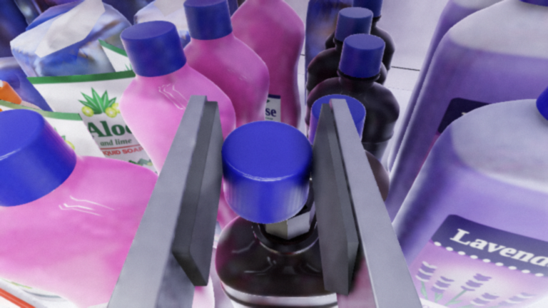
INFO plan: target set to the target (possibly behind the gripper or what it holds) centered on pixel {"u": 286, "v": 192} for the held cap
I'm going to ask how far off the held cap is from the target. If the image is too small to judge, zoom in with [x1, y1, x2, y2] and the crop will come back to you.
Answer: [210, 110, 400, 300]
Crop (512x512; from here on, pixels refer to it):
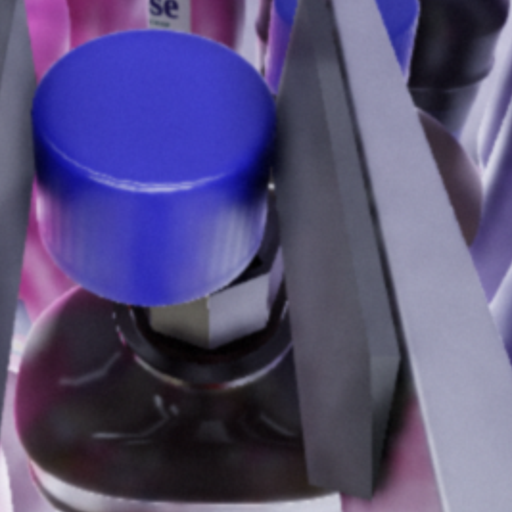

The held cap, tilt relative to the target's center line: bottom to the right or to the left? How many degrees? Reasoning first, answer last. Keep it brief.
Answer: Bottom at (152, 209)
10 mm back along its center line: (153, 154)
If it were straight, that would be at (146, 156)
The difference has a component of 6.9 px to the right
At about 8.54 px/mm, that's 6.9 / 8.54 = 0.8 mm
Its top leans asin(0.8 / 10) = 5° that way, so its bottom points to the left
Answer: Left, 5°

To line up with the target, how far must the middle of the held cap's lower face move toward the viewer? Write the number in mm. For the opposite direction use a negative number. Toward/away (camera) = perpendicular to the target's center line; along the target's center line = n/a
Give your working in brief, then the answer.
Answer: Bottom at (152, 209), target at (206, 223)
Gap along the axis ≈ 10.4 mm
Pushed straight on, it lands at (156, 257)
Its miss has a component of 31.2 px toward the viewer
Scale that way ≈ 5.9 px/mm
Offset = 31.2 / 5.9 = 5.3 mm
Answer: -5.3

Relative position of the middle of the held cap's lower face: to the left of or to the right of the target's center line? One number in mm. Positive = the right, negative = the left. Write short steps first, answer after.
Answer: Bottom at (152, 209), target at (206, 223)
Gap along the axis ≈ 10.4 mm
Pushed straight on, it lands at (156, 257)
Its miss has a component of 51.3 px to the left
Scale that way ≈ 7.2 px/mm
Offset = 51.3 / 7.2 = 7.1 mm
Answer: -7.1

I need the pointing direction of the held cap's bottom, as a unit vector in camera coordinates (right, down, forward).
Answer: [-0.04, 0.73, 0.68]

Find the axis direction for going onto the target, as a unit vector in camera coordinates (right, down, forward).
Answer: [0.04, 0.71, 0.70]

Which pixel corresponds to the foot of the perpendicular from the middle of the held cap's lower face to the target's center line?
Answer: (205, 175)
